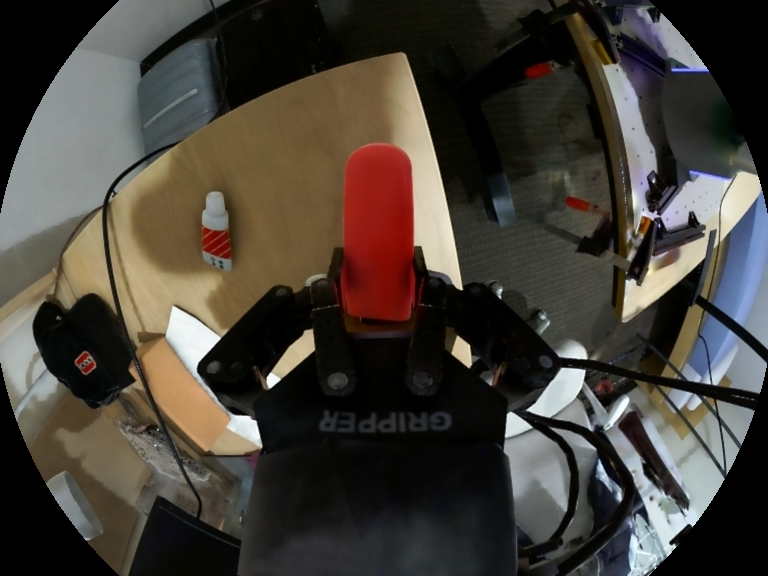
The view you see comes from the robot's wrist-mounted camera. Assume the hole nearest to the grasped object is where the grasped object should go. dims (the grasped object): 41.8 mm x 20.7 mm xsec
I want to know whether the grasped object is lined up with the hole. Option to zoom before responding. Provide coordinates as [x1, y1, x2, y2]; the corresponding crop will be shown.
[210, 100, 490, 380]
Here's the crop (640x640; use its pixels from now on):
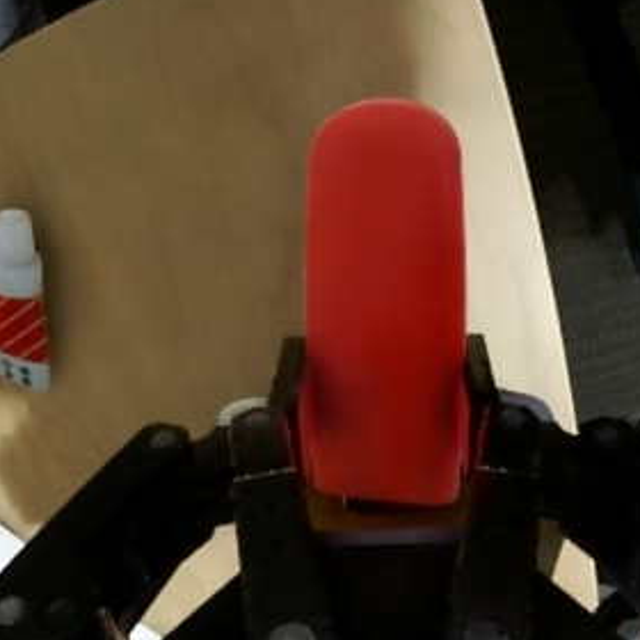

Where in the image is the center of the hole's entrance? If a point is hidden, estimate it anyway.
(417, 483)

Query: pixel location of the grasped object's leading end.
(388, 477)

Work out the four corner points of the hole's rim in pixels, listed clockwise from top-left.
(343, 459), (483, 453), (496, 508), (342, 516)

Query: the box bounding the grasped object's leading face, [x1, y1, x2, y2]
[311, 449, 460, 508]

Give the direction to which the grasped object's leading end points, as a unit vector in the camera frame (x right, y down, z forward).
[0.00, 0.80, 0.60]

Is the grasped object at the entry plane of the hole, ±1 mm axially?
No

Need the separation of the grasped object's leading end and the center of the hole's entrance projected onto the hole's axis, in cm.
0.50

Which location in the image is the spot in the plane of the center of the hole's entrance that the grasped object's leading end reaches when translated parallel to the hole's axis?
(388, 488)

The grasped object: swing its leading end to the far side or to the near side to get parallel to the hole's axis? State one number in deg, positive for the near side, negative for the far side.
-4

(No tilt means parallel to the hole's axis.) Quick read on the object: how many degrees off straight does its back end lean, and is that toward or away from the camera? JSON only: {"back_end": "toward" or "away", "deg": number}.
{"back_end": "away", "deg": 4}

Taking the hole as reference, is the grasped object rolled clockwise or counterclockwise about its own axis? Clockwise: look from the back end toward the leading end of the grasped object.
Clockwise

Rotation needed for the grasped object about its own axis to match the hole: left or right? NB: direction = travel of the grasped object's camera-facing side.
Right

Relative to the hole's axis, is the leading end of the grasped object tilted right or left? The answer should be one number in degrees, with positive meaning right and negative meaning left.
0

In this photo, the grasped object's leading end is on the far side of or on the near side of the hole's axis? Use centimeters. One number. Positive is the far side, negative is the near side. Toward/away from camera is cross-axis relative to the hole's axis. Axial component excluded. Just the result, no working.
-0.24

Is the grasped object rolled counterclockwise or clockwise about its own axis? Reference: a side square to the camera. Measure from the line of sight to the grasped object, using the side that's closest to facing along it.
Clockwise

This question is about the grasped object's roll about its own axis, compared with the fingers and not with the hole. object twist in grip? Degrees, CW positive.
+9°

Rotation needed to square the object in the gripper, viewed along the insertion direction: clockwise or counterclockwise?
Counterclockwise
